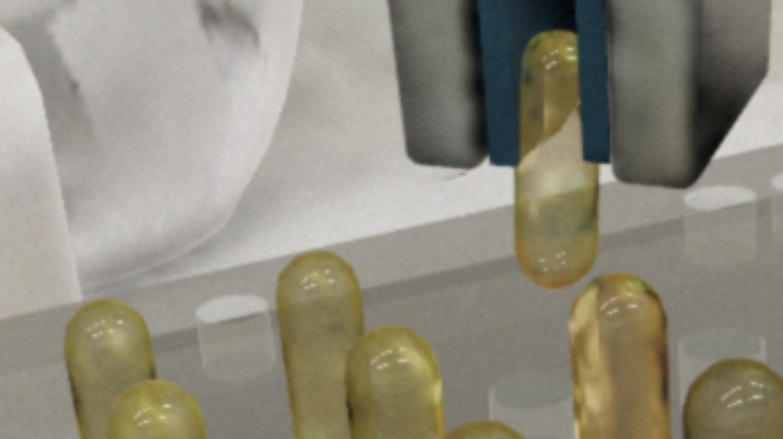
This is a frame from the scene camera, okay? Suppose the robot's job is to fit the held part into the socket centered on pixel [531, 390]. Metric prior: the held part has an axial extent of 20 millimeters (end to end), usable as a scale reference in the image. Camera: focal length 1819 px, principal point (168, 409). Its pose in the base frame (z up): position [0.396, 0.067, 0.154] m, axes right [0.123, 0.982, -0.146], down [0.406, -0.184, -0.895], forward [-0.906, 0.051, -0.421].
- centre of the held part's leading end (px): (555, 285)
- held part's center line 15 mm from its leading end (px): (557, 92)
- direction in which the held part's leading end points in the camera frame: [0.09, 0.90, 0.44]
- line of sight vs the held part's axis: 67 deg
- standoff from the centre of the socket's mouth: 6.2 mm
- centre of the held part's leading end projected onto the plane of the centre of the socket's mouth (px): (560, 360)
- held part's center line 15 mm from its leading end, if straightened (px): (543, 93)

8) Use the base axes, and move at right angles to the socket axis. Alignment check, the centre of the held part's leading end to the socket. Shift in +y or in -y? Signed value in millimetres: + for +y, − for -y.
-3.5

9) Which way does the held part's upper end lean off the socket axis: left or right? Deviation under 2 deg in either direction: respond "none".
right

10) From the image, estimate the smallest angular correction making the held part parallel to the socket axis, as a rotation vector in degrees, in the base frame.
[3, -1, 0]

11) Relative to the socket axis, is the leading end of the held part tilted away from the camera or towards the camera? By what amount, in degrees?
0 deg

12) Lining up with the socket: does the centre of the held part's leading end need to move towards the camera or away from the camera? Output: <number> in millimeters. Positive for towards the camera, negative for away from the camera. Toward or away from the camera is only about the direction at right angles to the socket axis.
4.9

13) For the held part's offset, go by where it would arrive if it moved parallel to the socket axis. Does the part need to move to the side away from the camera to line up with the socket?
No

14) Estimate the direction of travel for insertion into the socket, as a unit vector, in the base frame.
[0.00, 0.00, -1.00]

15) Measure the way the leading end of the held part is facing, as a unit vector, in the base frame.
[-0.02, -0.06, -1.00]
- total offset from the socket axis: 5.4 mm
